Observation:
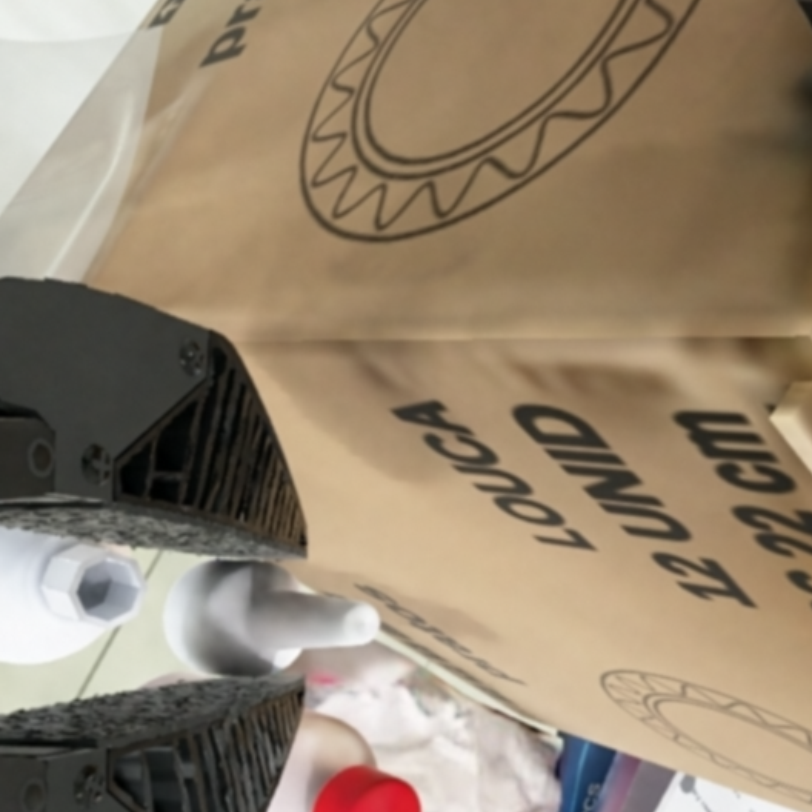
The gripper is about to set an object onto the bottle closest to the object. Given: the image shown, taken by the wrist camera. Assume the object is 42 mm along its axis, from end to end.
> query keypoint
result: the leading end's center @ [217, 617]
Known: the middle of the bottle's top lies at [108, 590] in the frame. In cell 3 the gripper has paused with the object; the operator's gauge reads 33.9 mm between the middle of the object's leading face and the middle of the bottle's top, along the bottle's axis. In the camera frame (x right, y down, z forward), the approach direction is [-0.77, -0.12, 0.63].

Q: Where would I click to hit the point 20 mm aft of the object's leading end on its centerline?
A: [281, 619]
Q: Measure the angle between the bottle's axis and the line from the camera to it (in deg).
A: 26.5°
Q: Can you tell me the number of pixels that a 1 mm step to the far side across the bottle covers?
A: 5.3
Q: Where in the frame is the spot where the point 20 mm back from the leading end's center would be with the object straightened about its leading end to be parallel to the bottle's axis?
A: [284, 635]
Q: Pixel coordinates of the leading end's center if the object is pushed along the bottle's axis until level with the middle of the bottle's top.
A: [120, 591]
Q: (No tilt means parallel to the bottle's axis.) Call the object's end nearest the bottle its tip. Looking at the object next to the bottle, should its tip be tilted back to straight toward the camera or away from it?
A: Its tip should be tilted back toward the camera.
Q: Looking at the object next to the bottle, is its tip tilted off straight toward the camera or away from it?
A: Its tip is tilted off away from the camera.
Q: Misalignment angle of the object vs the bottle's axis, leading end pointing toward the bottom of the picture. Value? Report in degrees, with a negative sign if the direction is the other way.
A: 6.3
